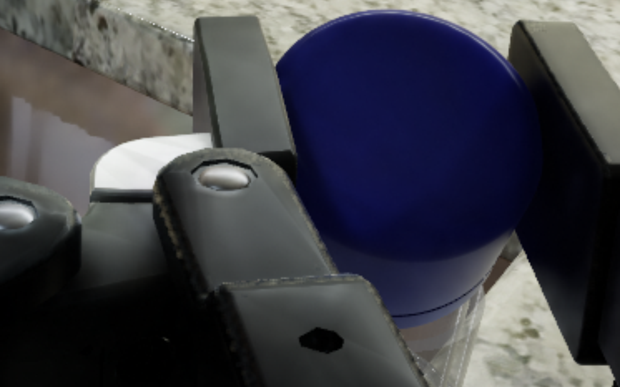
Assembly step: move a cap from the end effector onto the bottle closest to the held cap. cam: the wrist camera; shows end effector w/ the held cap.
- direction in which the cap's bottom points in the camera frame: [-0.01, 0.55, 0.84]
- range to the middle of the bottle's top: 18.0 cm
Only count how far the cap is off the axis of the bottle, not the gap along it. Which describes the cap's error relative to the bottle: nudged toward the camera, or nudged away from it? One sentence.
It's nudged away from the camera.
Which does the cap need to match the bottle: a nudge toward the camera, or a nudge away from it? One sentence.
It needs a nudge toward the camera.
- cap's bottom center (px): (371, 210)
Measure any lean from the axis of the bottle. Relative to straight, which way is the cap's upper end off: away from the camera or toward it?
Its upper end is off toward the camera.
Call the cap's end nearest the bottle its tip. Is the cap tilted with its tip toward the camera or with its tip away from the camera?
It's tilted 27° with its tip away from the camera.
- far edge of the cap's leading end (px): (399, 105)
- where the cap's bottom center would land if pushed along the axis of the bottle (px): (360, 266)
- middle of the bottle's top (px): (377, 279)
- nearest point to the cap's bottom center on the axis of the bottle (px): (389, 222)
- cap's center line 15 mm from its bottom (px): (394, 148)
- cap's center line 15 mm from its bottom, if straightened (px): (394, 102)
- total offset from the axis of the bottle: 0.003 m
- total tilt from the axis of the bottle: 27°
